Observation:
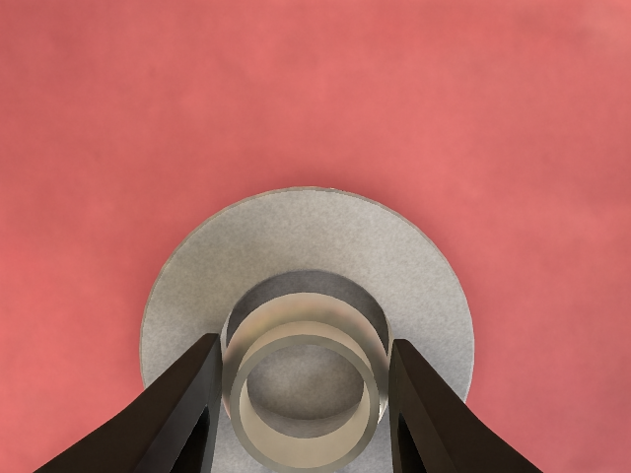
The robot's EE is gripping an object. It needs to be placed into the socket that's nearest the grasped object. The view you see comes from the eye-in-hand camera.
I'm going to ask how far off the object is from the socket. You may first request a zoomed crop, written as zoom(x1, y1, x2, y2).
zoom(140, 123, 490, 473)
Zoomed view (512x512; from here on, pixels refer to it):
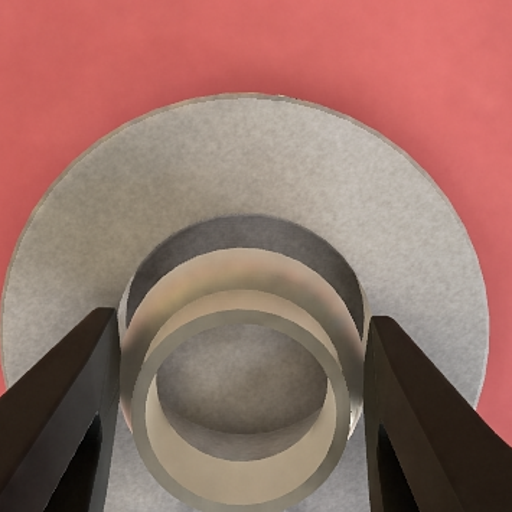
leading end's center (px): (242, 363)
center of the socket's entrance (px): (244, 340)
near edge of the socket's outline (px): (248, 212)
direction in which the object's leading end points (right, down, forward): [-0.01, -0.13, 0.99]
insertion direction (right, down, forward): [-0.01, -0.11, 0.99]
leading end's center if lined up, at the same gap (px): (244, 350)
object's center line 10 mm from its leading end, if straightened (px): (241, 389)
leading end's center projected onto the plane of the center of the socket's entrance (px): (242, 353)
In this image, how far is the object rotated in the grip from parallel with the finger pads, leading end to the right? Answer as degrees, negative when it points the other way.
-1
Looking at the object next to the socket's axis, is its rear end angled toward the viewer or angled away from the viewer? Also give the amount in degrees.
away, 1 degree
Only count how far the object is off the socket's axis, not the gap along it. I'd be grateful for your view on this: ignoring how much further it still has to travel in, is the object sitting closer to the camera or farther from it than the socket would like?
farther
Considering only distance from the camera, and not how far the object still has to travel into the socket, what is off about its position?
It is too far from the camera
